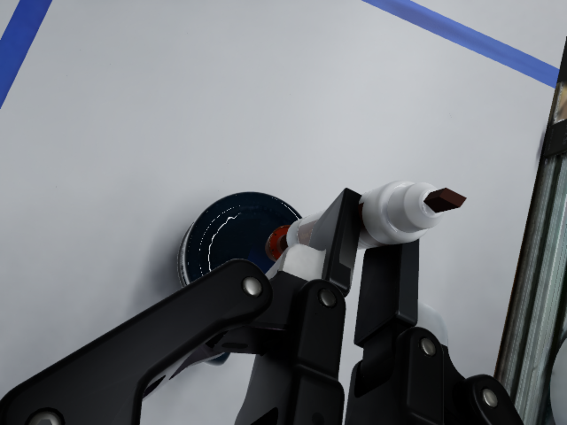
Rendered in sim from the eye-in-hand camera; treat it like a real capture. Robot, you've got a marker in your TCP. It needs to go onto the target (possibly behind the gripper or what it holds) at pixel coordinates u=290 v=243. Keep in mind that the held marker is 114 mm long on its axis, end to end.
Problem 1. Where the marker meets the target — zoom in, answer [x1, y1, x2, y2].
[240, 200, 340, 300]
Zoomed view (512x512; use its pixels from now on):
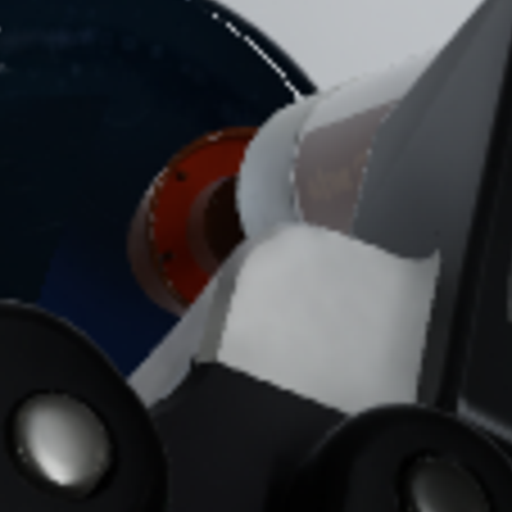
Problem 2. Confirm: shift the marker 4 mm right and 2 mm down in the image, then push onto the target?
Not yet. That move goes the wrong way. Swing the marker's rear end 3.3° left, pivoting on its leading end. Shift the marker 4 mm left and 2 mm down in the image. Then slide it straight on.
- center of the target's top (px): (259, 223)
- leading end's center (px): (334, 196)
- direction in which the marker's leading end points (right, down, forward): [-0.26, 0.13, 0.96]
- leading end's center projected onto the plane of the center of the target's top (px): (306, 206)
